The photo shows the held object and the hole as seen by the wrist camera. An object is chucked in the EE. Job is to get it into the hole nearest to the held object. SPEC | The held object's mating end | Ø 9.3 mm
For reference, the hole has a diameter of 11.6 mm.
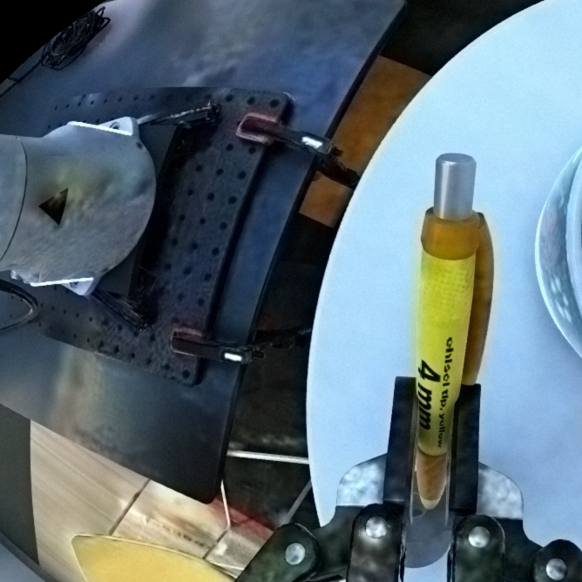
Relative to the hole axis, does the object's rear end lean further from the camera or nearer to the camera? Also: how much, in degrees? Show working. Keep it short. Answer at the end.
Leading end at (429, 504)
50 mm back along its center line: (434, 441)
If it were straight, that would be at (433, 424)
The difference has a component of 15.5 px nearer to the camera
At about 2.3 px/mm, that's 15.5 / 2.3 = 6.7 mm
Its rear end leans asin(6.7 / 50) = 8° that way, so its leading end points further from the camera
So: Nearer, 8 degrees

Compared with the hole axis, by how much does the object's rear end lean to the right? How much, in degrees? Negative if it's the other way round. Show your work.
Leading end at (429, 504)
50 mm back along its center line: (434, 441)
If it were straight, that would be at (433, 424)
The difference has a component of 0.9 px to the right
At about 3.08 px/mm, that's 0.9 / 3.08 = 0.3 mm
Its rear end leans asin(0.3 / 50) = 0° that way
So: 0

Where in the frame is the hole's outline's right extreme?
(426, 505)

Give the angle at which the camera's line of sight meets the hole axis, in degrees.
31 degrees

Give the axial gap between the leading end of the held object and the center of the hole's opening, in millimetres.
1.4 mm

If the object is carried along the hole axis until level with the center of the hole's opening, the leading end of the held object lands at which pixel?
(429, 506)
